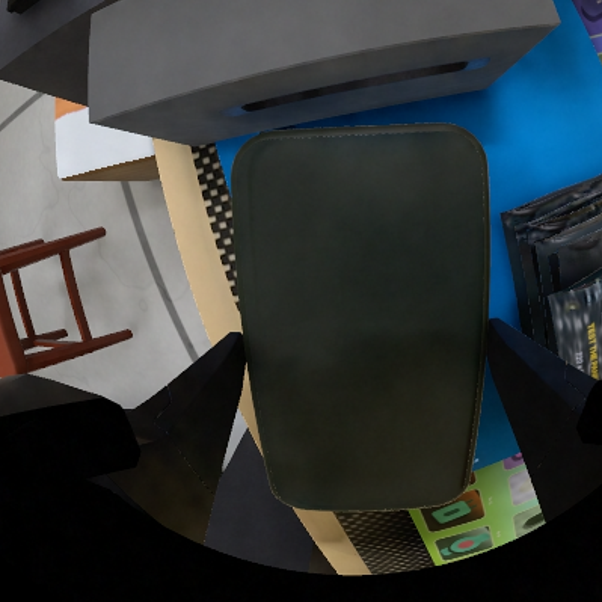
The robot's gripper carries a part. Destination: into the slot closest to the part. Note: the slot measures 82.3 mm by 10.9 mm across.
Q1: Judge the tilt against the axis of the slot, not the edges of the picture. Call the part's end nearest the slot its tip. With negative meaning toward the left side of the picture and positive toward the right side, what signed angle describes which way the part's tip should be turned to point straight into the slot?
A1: -8.3°
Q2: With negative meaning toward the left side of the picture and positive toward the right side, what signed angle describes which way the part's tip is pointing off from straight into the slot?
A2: +8.3°
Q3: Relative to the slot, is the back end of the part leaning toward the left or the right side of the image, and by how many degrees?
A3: Toward the left side, 8.3 degrees
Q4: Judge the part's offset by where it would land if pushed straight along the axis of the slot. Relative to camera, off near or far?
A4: Near
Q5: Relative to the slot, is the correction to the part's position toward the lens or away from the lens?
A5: Away from the lens
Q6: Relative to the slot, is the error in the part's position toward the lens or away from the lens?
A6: Toward the lens
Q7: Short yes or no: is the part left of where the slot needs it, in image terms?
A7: Yes
